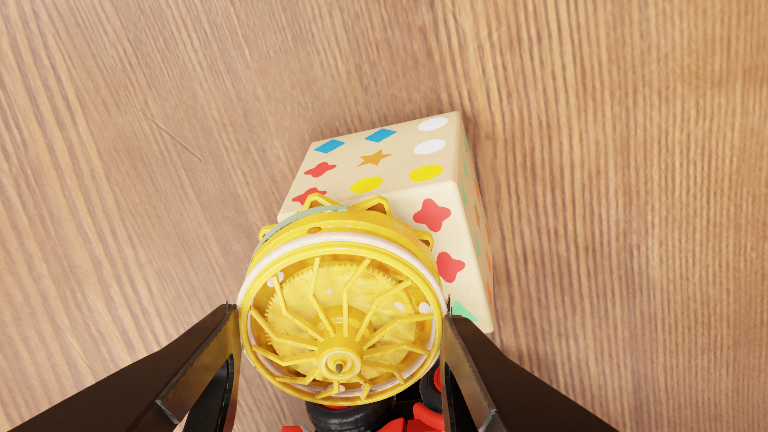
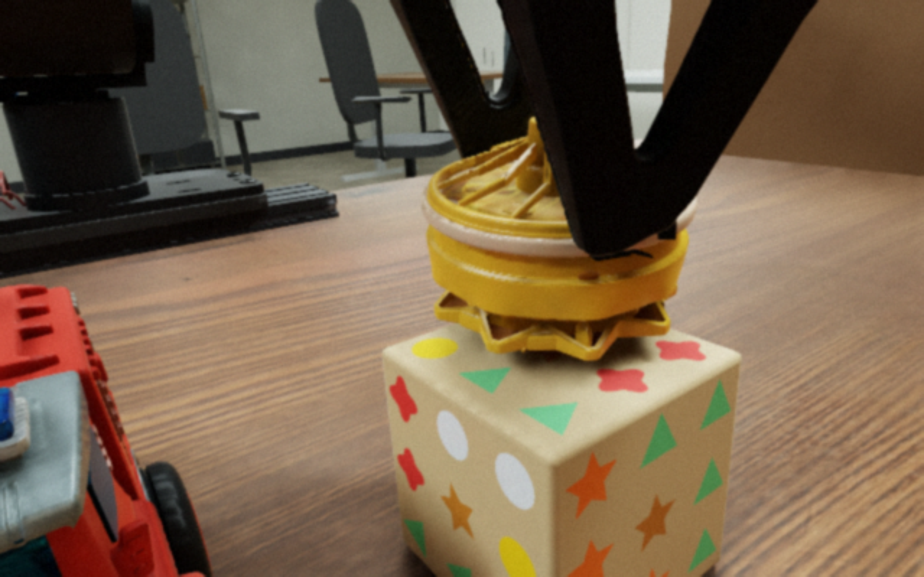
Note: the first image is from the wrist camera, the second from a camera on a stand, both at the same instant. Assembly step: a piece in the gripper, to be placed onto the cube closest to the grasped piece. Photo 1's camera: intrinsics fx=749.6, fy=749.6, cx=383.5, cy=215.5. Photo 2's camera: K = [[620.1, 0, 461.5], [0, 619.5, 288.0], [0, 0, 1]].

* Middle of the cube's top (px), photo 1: (388, 277)
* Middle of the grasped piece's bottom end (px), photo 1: (345, 271)
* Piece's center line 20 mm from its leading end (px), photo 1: (342, 319)
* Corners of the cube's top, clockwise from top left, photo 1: (274, 217), (456, 180), (496, 334), (331, 360)
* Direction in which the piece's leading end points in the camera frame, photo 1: [-0.01, -0.51, 0.86]
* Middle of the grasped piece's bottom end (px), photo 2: (552, 295)
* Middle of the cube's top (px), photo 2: (555, 348)
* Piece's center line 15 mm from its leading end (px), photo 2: (554, 227)
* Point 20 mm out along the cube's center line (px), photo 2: (555, 248)
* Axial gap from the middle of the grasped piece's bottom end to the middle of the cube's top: 6 mm
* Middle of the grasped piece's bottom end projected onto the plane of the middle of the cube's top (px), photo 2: (552, 322)
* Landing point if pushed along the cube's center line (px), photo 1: (349, 259)
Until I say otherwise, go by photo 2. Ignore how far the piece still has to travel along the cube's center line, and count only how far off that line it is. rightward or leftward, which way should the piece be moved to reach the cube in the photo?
rightward
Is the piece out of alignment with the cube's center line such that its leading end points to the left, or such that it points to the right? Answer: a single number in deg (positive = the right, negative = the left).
-2
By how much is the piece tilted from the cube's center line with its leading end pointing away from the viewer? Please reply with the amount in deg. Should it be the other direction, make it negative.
6
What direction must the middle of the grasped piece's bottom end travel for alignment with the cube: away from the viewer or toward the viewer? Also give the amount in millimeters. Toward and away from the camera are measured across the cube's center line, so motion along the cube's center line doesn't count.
12 mm toward
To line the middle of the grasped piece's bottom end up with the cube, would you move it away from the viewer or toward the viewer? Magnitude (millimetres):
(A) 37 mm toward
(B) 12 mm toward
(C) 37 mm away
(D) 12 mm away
B
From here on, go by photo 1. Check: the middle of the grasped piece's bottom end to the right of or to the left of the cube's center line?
Left
